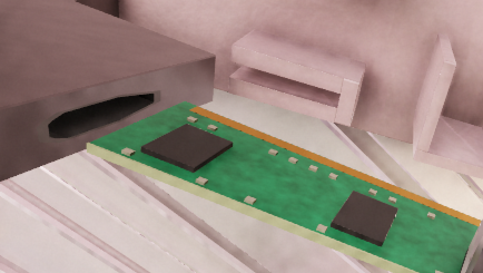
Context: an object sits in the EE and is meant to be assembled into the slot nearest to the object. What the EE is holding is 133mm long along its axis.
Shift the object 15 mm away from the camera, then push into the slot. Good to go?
No. Tilt the object's tail end 5.0° toward the camera, pivoting on its leading end. Then make that move, and slide it straight in.
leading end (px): [142, 123]
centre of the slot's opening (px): [107, 112]
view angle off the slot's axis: 52.4°
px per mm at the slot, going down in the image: 4.8
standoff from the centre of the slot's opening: 18 mm
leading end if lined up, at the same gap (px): [187, 143]
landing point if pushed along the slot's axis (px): [48, 86]
